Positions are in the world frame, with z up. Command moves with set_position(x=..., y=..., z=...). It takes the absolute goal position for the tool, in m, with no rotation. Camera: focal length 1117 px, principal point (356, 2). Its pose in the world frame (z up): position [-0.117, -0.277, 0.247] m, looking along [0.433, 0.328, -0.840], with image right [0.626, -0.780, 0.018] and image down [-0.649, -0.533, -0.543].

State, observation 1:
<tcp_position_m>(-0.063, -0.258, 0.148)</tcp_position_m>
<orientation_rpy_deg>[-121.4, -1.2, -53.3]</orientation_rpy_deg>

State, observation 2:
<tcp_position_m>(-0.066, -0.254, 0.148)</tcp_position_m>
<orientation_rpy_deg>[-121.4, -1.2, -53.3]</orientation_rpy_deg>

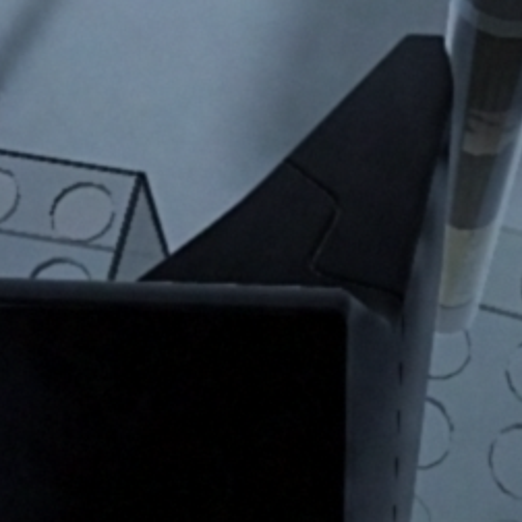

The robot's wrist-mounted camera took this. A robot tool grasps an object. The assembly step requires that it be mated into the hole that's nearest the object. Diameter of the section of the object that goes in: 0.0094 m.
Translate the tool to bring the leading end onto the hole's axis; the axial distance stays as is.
set_position(x=-0.061, y=-0.253, z=0.148)
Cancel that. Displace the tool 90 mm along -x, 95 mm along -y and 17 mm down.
set_position(x=-0.156, y=-0.349, z=0.131)
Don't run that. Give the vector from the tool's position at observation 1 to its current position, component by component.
(-0.003, 0.004, 0.000)
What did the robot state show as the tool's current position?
(-0.066, -0.254, 0.148)
